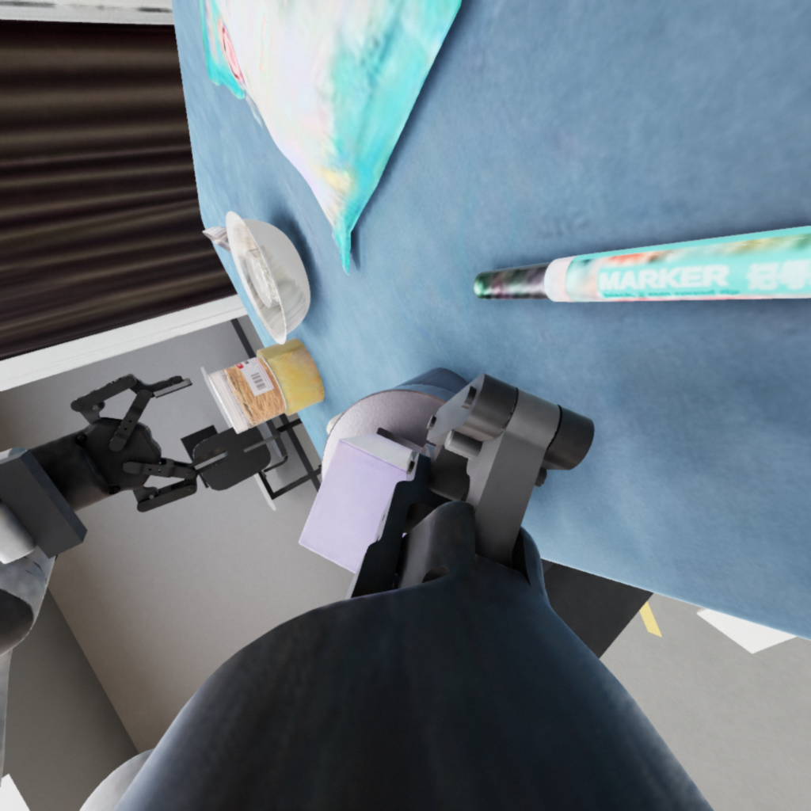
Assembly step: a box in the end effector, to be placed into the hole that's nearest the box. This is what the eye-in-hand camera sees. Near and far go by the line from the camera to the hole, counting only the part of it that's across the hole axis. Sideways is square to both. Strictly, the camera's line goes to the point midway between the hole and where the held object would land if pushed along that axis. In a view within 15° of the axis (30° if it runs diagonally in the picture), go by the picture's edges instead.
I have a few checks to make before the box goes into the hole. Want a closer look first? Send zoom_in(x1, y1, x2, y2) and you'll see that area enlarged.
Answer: zoom_in(300, 360, 550, 610)
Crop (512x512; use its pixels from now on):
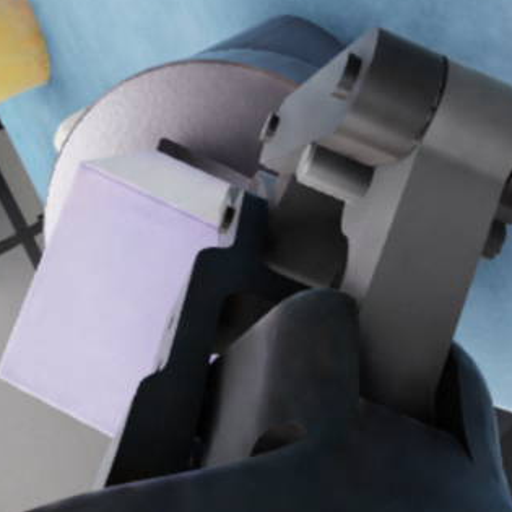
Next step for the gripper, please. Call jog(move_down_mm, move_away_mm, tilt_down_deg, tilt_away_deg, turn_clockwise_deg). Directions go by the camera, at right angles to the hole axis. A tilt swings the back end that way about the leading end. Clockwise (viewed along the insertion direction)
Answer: jog(-0.2, -0.6, 1, 13, 0)
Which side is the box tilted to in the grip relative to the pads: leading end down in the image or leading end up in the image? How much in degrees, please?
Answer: 0 degrees
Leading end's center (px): [197, 271]
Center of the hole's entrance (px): [211, 257]
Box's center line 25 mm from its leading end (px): [171, 292]
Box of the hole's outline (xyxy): [108, 135, 329, 379]
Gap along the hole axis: 9 mm
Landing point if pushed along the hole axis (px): [210, 259]
